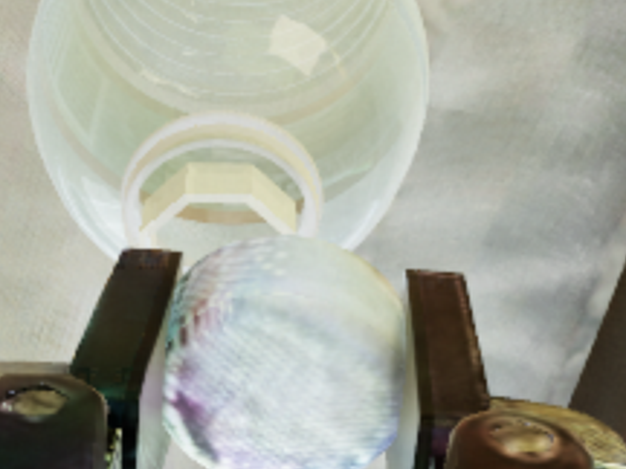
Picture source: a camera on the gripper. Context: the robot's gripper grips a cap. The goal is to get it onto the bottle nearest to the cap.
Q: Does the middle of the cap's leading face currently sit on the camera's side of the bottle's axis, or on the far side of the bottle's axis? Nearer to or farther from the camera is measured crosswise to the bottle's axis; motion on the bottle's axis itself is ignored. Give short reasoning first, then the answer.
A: Leading end at (285,336), bottle at (218,260)
Gap along the axis ≈ 29.4 mm
Pushed straight on, it lands at (283,196)
Its miss has a component of 65.2 px towards the camera
Scale that way ≈ 6.61 px/mm
Offset = 65.2 / 6.61 = 9.9 mm
Answer: Camera's side
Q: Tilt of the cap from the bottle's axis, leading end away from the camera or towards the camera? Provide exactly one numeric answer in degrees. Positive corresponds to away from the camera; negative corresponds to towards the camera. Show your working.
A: Leading end at (285,336)
10 mm back along its center line: (280,397)
If it were straight, that would be at (286,395)
The difference has a component of 1.7 px away from the camera
At about 7.71 px/mm, that's 1.7 / 7.71 = 0.2 mm
Its rear end leans asin(0.2 / 10) = 1° that way, so its leading end points towards the camera
Answer: -1
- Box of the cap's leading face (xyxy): [162, 233, 410, 430]
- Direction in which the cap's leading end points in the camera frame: [0.06, -0.52, 0.85]
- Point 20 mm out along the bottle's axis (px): (212,354)
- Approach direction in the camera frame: [-0.01, -0.50, 0.86]
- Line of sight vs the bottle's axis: 34 degrees
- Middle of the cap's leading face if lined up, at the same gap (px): (209,406)
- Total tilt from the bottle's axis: 4 degrees
